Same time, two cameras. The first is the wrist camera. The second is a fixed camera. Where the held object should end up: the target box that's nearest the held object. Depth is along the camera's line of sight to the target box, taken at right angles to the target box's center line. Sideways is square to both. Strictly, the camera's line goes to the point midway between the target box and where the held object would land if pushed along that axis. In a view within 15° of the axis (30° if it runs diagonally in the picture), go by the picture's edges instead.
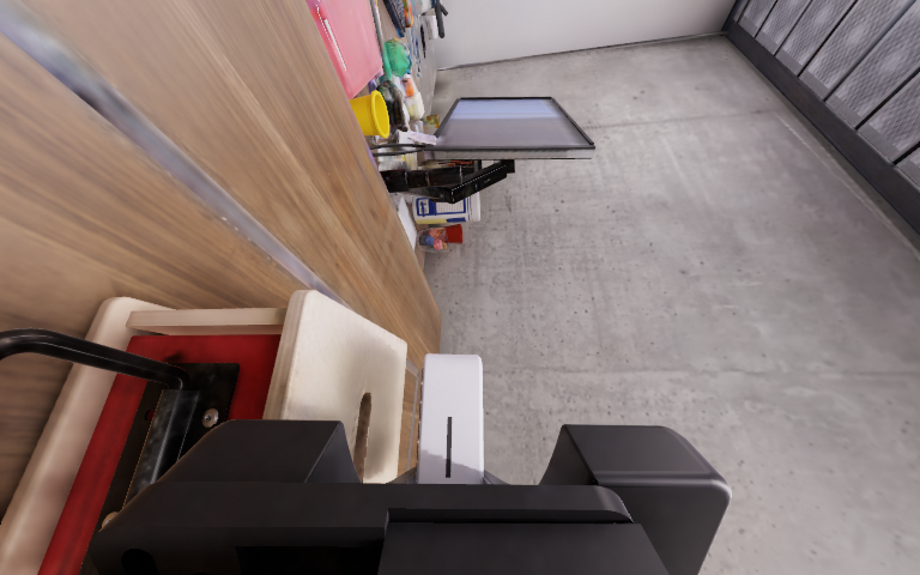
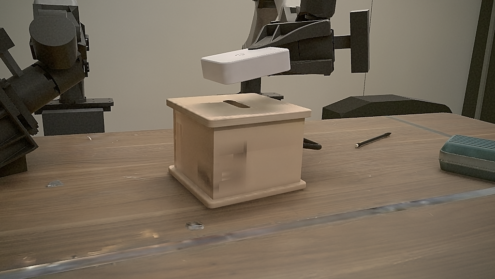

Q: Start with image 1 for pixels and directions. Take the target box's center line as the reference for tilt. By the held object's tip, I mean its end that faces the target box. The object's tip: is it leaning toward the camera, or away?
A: toward
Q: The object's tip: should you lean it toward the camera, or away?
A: away
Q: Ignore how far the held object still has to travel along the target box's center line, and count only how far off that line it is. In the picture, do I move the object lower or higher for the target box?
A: Move it lower in the picture.
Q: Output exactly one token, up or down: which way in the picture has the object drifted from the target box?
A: up
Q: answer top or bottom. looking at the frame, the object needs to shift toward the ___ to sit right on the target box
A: bottom
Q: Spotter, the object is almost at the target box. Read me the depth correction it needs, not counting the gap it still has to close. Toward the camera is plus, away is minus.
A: -11.0 mm
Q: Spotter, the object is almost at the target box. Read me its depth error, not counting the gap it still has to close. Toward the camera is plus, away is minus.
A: +11.0 mm
